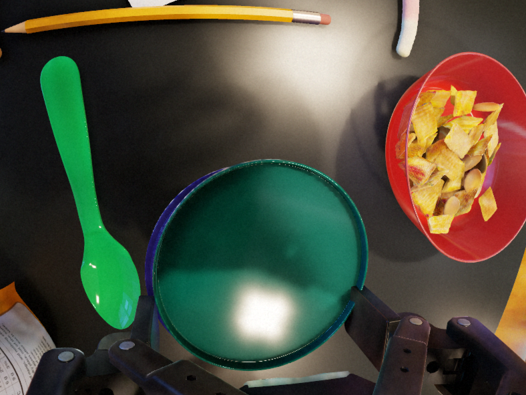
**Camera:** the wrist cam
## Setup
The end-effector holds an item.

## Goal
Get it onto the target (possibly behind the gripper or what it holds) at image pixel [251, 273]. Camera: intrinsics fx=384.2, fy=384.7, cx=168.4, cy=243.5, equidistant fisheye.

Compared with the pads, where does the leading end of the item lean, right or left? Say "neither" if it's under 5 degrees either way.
neither
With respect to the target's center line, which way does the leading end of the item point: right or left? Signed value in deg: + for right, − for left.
0.8
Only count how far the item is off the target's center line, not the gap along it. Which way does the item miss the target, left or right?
right
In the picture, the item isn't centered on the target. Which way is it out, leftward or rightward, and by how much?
Rightward, 4.0 mm
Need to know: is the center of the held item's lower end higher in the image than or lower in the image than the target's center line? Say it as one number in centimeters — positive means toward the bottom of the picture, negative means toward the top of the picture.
-0.28
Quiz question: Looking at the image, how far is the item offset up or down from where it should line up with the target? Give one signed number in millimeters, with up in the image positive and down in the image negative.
+2.8 mm
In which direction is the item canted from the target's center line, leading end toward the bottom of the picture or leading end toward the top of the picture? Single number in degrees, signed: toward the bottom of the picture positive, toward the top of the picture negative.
-1.0
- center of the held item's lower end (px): [263, 269]
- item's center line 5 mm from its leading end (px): [266, 273]
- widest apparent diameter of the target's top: 208 px
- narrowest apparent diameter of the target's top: 192 px
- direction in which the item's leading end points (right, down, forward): [0.01, -0.28, 0.96]
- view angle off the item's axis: 24.0 degrees
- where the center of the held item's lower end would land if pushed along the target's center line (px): [261, 266]
